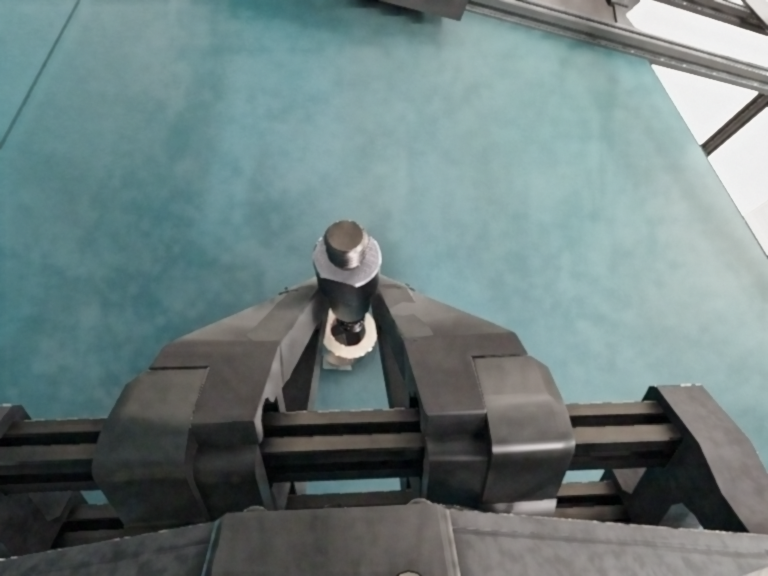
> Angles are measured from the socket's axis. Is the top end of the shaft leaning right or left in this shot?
Left.
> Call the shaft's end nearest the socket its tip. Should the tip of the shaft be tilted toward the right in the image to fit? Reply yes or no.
no
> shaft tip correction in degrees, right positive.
-9
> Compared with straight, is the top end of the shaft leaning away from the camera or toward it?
Toward
